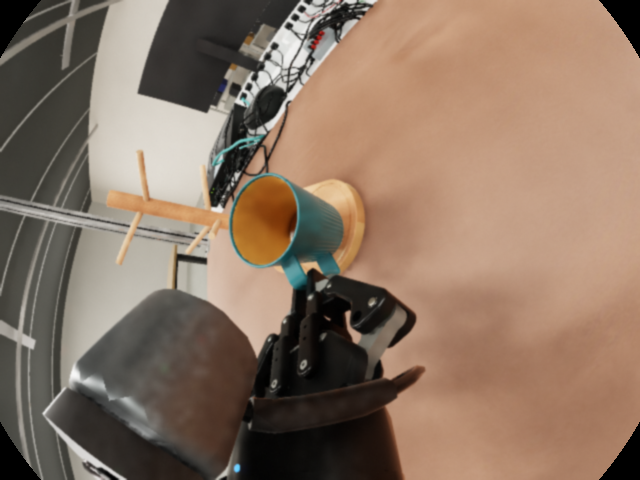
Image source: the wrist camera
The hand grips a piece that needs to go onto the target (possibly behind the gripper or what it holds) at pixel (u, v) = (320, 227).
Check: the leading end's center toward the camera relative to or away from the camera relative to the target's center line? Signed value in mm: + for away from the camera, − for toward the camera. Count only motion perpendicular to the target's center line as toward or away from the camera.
-30.6
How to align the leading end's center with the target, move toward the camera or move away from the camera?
away
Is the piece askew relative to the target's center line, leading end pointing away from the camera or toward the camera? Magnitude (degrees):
away, 24 degrees
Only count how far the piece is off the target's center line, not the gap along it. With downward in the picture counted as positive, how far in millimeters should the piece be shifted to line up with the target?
-5.4 mm
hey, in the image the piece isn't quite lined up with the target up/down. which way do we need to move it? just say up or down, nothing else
up
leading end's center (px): (317,231)
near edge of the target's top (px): (352,234)
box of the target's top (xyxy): [295, 183, 353, 273]
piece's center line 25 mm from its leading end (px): (305,228)
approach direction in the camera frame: [0.79, 0.16, 0.60]
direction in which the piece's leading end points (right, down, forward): [0.49, 0.07, 0.87]
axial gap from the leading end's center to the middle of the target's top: 26.0 mm
